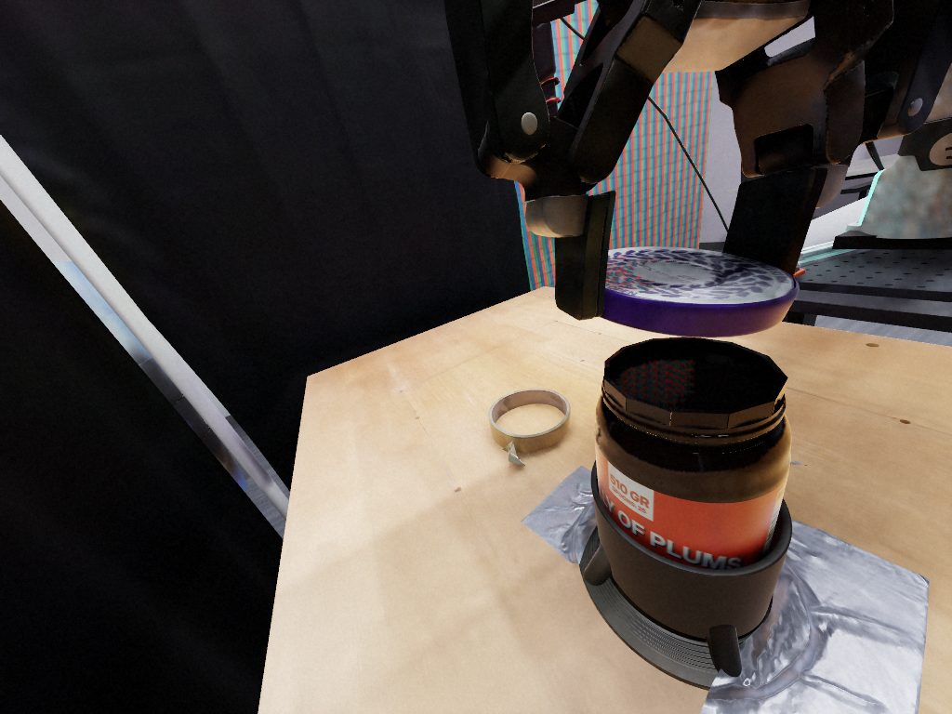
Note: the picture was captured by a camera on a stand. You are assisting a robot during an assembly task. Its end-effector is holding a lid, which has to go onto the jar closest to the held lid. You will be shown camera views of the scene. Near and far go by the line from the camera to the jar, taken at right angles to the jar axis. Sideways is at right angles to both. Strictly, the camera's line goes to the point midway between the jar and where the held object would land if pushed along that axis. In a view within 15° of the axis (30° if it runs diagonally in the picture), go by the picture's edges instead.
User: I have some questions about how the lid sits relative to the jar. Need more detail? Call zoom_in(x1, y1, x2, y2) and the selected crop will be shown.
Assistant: zoom_in(530, 200, 910, 580)
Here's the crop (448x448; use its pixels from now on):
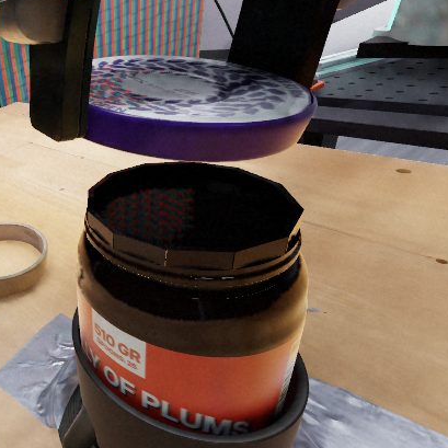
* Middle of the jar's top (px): x=179, y=198
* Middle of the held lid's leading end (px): x=157, y=113
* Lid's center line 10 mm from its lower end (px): x=166, y=81
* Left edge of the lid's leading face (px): x=51, y=101
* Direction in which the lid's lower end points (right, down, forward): [0.06, 0.84, 0.53]
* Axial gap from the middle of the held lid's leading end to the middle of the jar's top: 0.0313 m
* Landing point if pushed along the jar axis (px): x=154, y=198

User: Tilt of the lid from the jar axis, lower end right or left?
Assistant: Left

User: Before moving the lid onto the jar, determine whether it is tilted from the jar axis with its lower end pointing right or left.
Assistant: Left

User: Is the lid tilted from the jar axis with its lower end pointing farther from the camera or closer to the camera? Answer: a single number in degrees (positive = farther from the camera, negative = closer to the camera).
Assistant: 1
